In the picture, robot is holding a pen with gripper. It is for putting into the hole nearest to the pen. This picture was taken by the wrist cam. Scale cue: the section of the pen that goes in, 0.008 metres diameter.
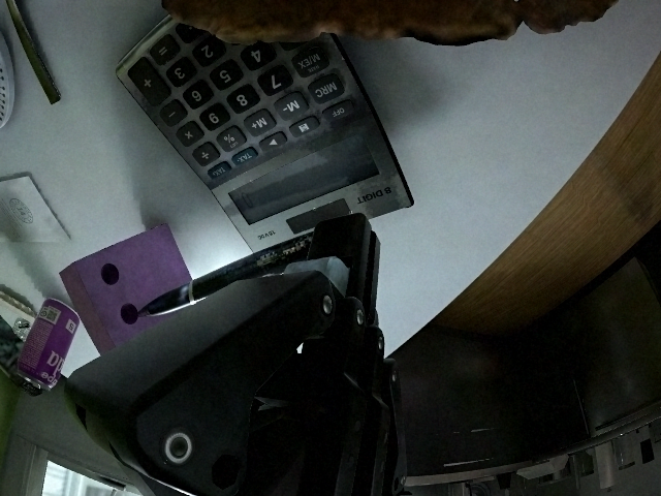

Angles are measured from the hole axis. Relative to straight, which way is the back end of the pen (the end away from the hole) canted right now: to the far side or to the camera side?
Far side
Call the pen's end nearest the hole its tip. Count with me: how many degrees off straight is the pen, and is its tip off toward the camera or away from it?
4.8 degrees, toward the camera.
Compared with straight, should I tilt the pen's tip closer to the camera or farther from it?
Farther from the camera.
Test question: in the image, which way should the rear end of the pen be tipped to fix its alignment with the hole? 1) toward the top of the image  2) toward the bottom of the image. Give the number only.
2
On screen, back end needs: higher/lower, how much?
Lower, 4.0°
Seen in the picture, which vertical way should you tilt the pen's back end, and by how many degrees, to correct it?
Down, 4.0°
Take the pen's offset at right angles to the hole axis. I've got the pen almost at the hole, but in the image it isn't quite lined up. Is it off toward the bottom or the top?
bottom
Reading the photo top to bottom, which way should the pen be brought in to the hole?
Toward the top
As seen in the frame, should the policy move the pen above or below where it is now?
Above
